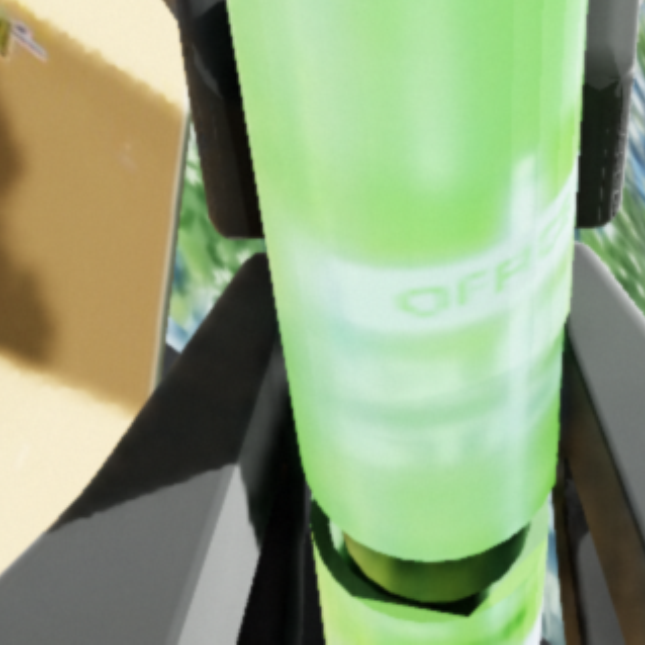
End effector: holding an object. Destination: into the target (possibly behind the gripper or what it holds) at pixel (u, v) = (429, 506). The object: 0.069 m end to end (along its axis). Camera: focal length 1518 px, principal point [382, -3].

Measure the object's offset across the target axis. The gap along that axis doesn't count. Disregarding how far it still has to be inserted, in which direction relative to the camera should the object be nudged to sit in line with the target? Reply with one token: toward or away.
away
